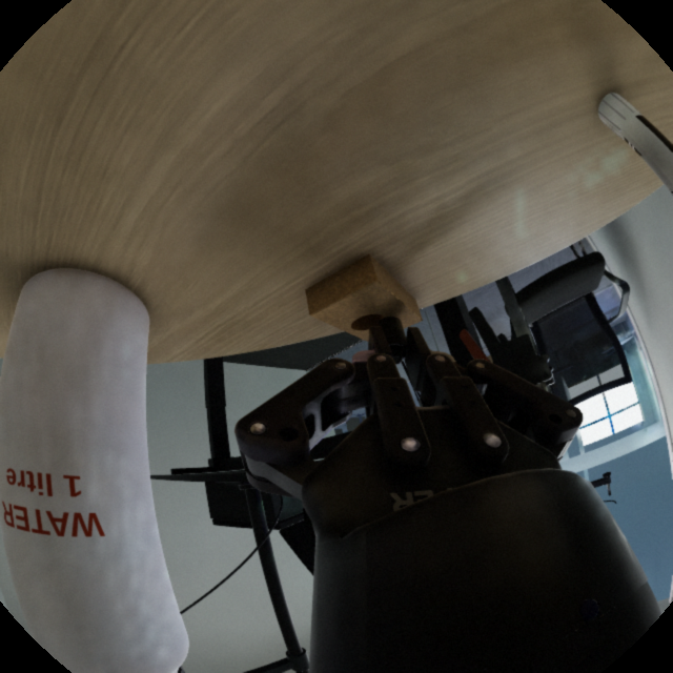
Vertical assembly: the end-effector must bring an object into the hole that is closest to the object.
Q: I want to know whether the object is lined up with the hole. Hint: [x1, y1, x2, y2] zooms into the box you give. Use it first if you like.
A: [320, 270, 450, 400]
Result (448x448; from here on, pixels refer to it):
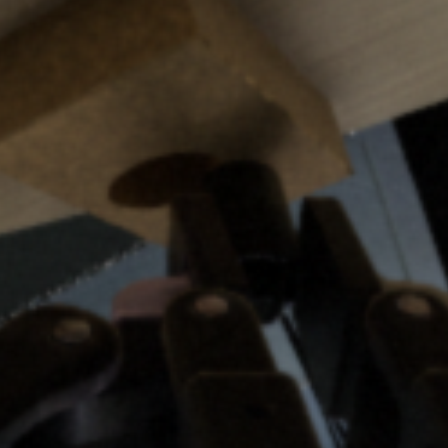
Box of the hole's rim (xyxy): [108, 151, 223, 209]
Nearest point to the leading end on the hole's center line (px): (174, 210)
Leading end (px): (240, 188)
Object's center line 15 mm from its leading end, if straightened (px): (261, 262)
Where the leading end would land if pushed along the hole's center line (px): (231, 159)
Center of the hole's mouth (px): (166, 181)

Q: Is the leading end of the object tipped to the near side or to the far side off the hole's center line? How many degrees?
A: 20.5 degrees to the far side

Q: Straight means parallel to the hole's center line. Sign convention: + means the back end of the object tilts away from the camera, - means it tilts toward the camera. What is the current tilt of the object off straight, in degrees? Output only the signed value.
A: -20.5

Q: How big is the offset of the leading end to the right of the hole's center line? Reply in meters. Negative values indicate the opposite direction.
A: 0.0131

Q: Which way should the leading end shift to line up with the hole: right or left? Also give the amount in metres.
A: 0.0131 m left
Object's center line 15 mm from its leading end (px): (249, 250)
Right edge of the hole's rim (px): (224, 164)

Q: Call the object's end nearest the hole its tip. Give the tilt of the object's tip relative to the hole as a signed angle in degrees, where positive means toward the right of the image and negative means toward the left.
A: +6.5°

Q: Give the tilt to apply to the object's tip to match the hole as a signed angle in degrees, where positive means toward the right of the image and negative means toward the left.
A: -6.5°
